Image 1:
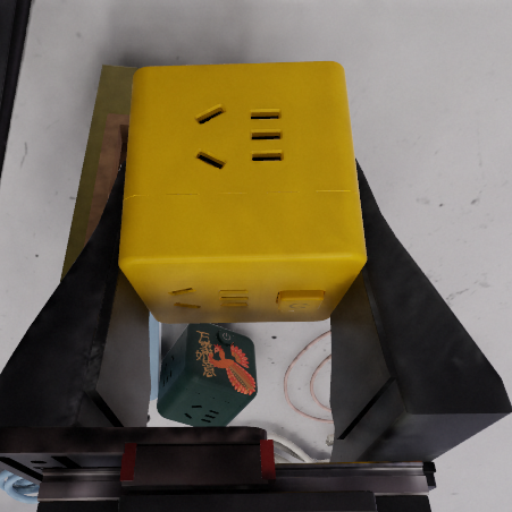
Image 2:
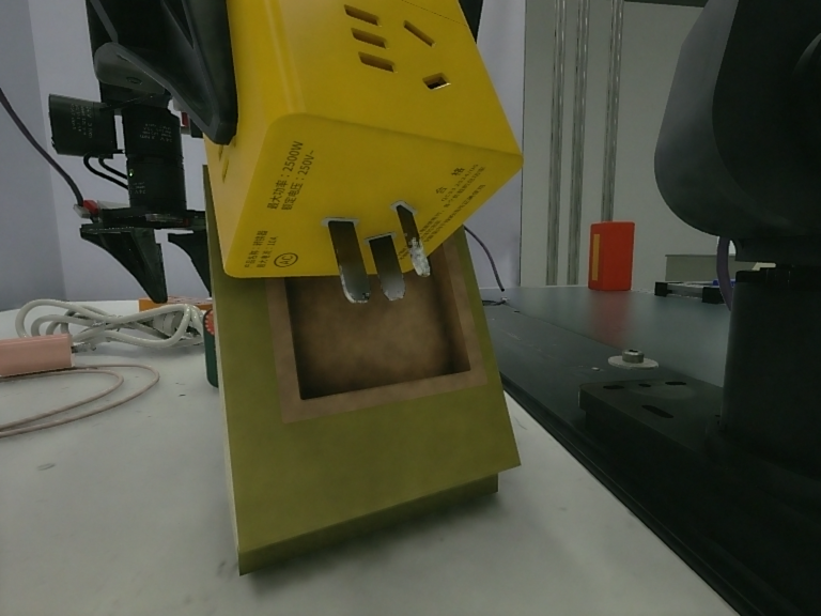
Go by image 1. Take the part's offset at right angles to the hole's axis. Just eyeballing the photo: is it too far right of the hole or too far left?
It's too far right.
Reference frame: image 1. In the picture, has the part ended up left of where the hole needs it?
No
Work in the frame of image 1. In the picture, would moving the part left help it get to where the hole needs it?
Yes
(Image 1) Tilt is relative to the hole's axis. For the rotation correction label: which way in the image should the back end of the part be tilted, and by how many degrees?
Right, 7°
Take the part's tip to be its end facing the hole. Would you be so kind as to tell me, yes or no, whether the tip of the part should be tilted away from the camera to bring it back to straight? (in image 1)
No
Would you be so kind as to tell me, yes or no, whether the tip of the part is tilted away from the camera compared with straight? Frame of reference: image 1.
Yes
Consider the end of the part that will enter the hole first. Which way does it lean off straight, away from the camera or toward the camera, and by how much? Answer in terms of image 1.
Away from the camera, 6°
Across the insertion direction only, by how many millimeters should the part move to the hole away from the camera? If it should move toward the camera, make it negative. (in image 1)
+31.6 mm
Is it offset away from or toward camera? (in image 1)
Toward
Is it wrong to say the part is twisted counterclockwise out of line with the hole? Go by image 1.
No
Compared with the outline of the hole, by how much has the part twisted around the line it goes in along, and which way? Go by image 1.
Anticlockwise, 2°.
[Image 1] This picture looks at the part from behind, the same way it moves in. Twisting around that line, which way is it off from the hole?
Counterclockwise.
